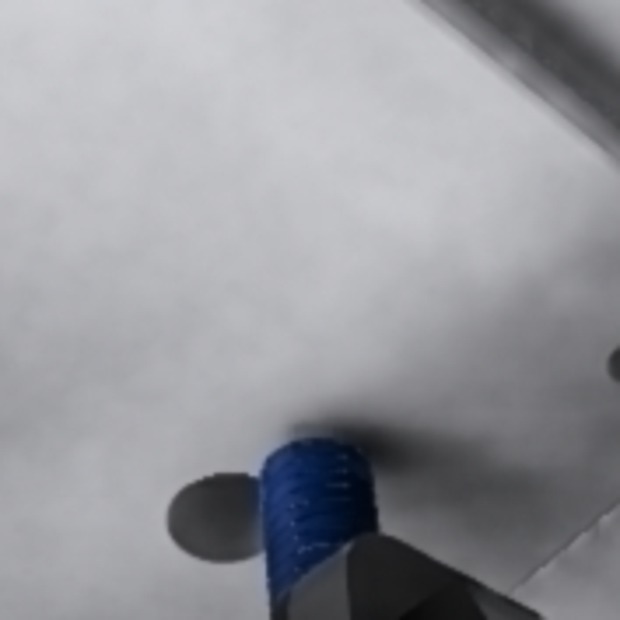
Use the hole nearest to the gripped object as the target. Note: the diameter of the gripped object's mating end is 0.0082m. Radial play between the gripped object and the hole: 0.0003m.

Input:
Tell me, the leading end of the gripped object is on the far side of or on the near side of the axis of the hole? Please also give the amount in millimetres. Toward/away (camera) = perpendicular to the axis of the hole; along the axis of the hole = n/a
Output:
Near side, 5.3 mm

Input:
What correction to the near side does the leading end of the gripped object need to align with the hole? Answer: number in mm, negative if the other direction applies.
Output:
-5.3

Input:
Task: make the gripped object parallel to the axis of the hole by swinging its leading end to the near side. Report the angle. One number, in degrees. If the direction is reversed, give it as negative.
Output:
-11

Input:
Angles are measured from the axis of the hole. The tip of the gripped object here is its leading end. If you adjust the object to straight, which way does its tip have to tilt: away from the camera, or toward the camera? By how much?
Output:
Away from the camera, 11 degrees

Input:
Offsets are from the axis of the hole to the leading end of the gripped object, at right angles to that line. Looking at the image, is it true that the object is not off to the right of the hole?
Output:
No

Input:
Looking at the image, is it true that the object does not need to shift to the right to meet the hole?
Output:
Yes

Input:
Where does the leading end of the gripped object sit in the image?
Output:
(314, 470)

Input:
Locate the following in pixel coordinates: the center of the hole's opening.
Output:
(227, 519)

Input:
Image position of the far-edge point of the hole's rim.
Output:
(233, 563)

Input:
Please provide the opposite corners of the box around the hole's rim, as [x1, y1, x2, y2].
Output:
[168, 475, 287, 562]

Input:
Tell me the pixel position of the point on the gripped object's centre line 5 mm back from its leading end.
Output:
(320, 525)

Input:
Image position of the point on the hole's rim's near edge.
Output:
(222, 474)

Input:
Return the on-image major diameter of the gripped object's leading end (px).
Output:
114 px

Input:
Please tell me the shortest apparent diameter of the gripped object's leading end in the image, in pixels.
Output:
71 px

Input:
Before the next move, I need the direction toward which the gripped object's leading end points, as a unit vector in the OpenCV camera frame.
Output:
[-0.07, -0.64, 0.77]

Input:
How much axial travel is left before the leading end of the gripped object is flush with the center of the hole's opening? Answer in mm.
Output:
1.5 mm

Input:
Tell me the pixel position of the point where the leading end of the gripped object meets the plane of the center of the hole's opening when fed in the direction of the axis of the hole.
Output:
(313, 456)

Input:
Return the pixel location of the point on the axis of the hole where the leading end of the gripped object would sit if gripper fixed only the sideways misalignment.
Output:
(228, 533)

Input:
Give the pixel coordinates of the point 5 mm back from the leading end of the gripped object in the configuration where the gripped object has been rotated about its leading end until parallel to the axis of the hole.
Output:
(320, 515)

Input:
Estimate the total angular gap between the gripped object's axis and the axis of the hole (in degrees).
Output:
11°
